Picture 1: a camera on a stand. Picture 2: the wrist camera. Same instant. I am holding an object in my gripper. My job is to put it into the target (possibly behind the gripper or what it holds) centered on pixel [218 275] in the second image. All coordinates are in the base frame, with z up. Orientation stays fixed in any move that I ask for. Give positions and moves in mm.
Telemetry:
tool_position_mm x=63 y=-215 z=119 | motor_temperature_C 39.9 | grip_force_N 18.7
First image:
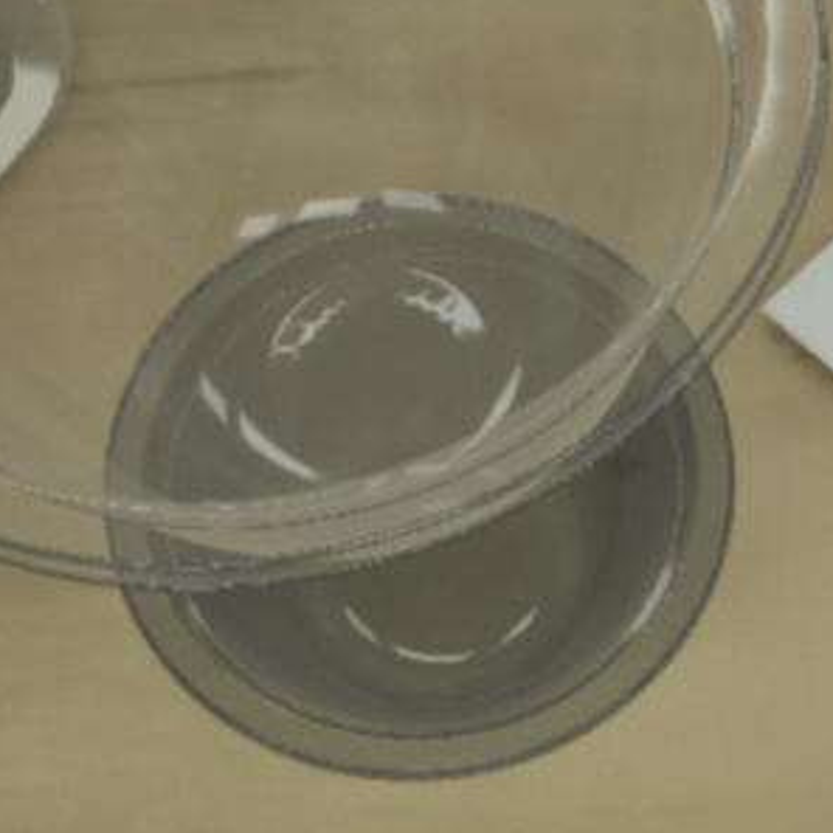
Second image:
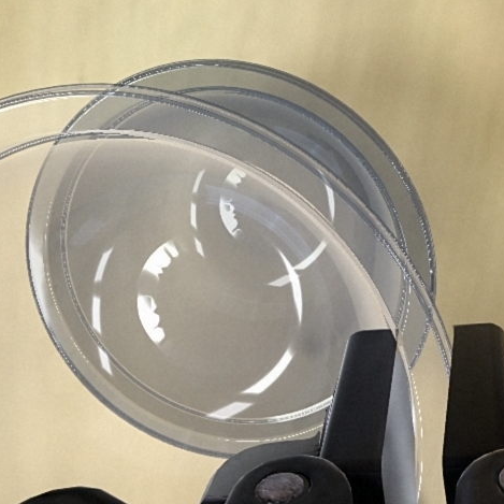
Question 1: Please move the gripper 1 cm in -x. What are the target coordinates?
x=53 y=-215 z=119
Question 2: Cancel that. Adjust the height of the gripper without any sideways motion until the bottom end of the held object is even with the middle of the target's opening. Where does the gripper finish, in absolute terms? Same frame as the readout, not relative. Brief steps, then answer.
Now at x=63 y=-215 z=119
Move by x=0 y=0 z=-21
x: 63 + 0 = 63
y: -215 + 0 = -215
z: 119 - 21 = 98
Answer: x=63 y=-215 z=98
